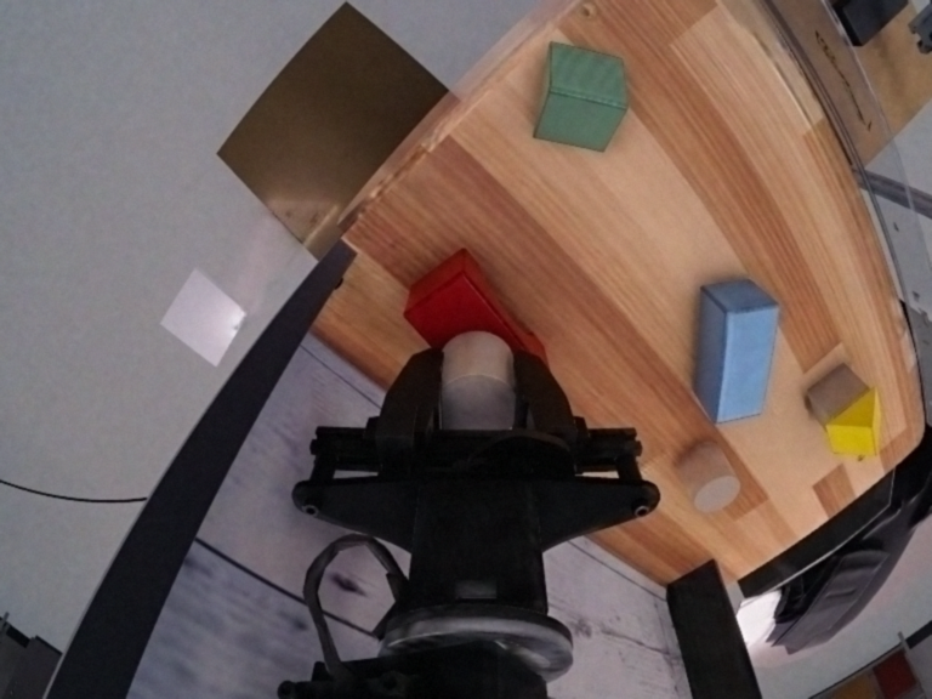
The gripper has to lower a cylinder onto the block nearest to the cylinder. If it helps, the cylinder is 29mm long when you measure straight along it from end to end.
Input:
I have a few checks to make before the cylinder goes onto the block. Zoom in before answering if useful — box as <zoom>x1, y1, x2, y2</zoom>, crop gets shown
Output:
<zoom>370, 200, 670, 500</zoom>
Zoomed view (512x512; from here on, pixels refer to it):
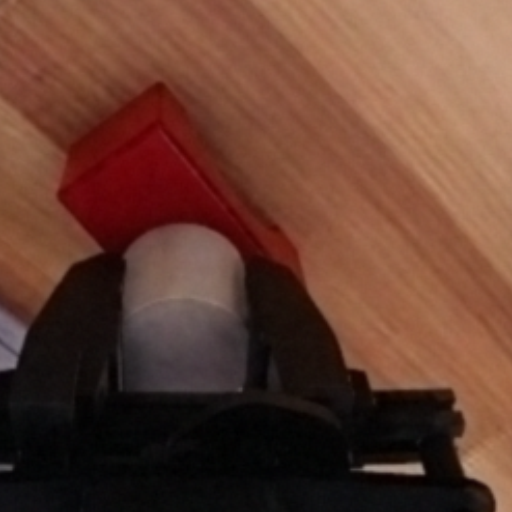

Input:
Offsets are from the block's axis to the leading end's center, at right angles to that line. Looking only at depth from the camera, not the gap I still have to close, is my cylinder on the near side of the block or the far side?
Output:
It's on the far side.

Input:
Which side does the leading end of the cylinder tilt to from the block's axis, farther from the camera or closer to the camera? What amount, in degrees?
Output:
1° closer

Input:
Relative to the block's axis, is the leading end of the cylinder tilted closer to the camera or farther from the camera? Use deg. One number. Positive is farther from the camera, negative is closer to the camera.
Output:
-1

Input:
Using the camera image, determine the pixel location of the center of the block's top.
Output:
(189, 257)

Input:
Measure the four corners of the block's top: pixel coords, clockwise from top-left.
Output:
(52, 198), (159, 119), (315, 312), (214, 373)

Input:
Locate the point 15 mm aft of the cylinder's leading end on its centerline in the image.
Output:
(182, 316)

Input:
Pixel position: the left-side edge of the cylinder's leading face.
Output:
(118, 279)

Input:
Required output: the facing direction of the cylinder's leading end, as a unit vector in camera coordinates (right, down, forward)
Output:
[0.02, -0.51, 0.86]

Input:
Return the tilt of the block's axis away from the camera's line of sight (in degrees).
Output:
30

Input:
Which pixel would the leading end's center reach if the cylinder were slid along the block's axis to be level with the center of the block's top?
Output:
(181, 270)

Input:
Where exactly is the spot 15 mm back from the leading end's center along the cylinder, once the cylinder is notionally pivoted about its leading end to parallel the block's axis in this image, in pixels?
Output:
(182, 315)
